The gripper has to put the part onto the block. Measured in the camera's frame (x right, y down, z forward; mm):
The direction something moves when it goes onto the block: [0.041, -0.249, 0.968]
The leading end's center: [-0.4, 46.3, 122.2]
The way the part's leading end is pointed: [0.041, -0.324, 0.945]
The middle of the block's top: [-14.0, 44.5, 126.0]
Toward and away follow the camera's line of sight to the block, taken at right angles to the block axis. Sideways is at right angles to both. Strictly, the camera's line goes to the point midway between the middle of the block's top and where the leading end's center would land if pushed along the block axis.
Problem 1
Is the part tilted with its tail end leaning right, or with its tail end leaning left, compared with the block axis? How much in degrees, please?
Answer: right, 0.7°
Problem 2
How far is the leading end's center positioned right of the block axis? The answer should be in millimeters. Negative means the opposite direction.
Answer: +13.7
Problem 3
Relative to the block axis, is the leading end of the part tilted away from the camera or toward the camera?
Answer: toward
